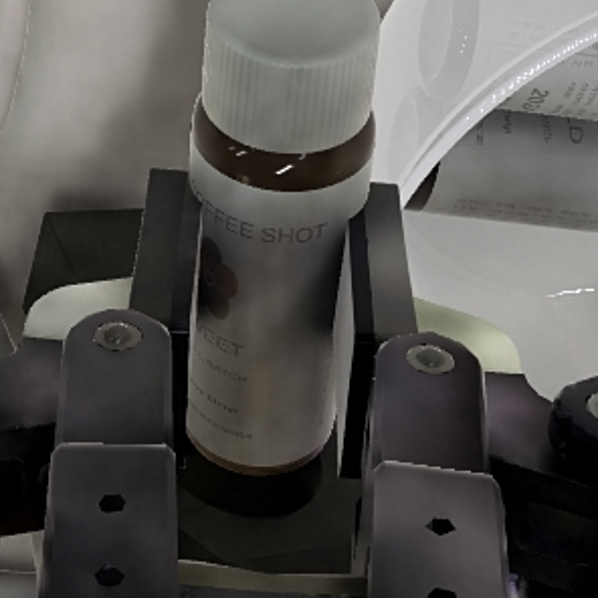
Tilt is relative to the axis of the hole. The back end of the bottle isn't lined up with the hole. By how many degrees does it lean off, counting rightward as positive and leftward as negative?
-9°
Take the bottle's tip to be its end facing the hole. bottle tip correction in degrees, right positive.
-9
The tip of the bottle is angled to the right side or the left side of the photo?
It is angled to the right side.
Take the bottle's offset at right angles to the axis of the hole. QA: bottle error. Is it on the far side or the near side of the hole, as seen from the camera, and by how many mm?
Near side, 4.3 mm
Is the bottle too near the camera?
Yes
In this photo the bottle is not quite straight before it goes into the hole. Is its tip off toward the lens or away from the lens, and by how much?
Away from the lens, 12°
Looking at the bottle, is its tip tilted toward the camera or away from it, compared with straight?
away
